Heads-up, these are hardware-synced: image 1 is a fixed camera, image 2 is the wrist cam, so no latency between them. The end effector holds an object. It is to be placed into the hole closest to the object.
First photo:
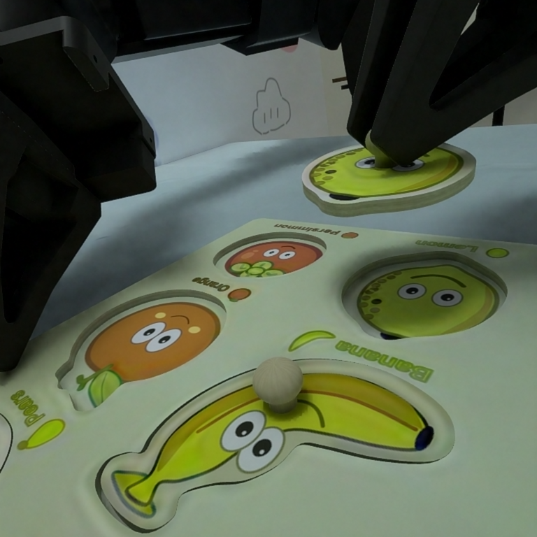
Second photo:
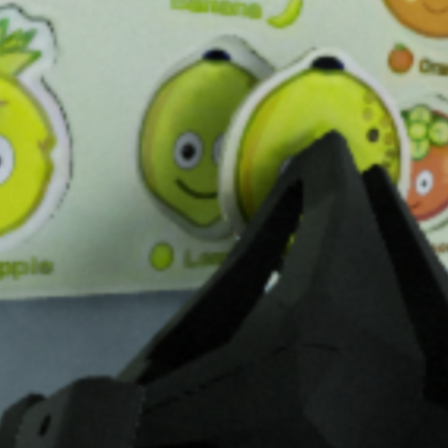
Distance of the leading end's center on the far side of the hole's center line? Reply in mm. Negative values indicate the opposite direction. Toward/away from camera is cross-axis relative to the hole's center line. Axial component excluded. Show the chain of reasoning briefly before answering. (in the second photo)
The second photo: leading end at x=315, y=170, hole at x=220, y=142
The first photo: leading end at x=383, y=176, hole at x=418, y=288
Let g be the gap along the axis, d the offset away from the second photo's camera, and s the offset downward in the second photo
s ≈ -3.1 mm
In the second photo it looks 23.4 mm out along the axis: 0.41 g + 0.91 d + 0.02 s = 23.4
In the first photo it looks 34.4 mm out along the axis: 0.86 g + 0.35 d + 0.37 s = 34.4
Solving: g = 37.8 mm, d = 8.8 mm
Final answer: 8.8
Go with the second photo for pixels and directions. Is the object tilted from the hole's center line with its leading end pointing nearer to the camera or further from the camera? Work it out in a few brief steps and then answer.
If it were straight, the object would be seen about 32° from end-on
It's seen about 25° from end-on
Its rear end leans 32 - 25 = 7° nearer to the camera, so its leading end points further from the camera
Final answer: further
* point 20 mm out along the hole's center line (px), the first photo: x=416, y=232
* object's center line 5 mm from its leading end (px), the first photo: x=384, y=160
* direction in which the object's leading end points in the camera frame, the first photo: [0.15, 0.84, 0.52]
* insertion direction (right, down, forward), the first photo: [0.20, 0.88, 0.43]
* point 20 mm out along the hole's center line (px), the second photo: x=249, y=155
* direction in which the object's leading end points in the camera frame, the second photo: [-0.45, -0.19, 0.87]
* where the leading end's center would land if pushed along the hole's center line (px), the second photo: x=251, y=143
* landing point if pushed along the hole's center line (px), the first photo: x=391, y=283
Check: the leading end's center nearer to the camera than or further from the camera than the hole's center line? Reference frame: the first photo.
further
